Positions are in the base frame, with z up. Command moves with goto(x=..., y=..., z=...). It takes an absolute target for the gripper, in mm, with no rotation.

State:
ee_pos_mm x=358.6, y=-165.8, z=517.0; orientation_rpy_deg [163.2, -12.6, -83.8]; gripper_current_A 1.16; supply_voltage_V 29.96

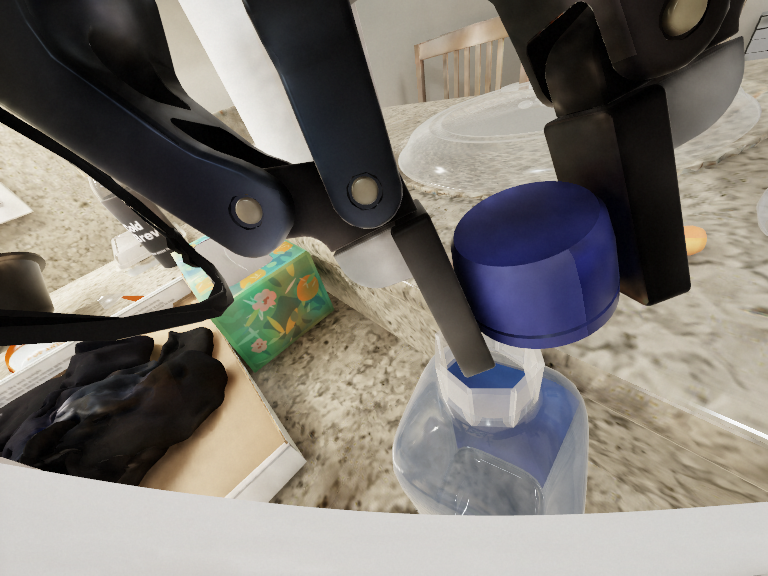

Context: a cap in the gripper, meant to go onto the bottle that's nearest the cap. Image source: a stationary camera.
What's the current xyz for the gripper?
x=358.6, y=-165.8, z=517.0
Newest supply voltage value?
29.96 V
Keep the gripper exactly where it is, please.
goto(x=358.6, y=-165.8, z=517.0)
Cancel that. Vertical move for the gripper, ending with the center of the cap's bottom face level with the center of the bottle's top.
goto(x=358.6, y=-165.8, z=508.0)
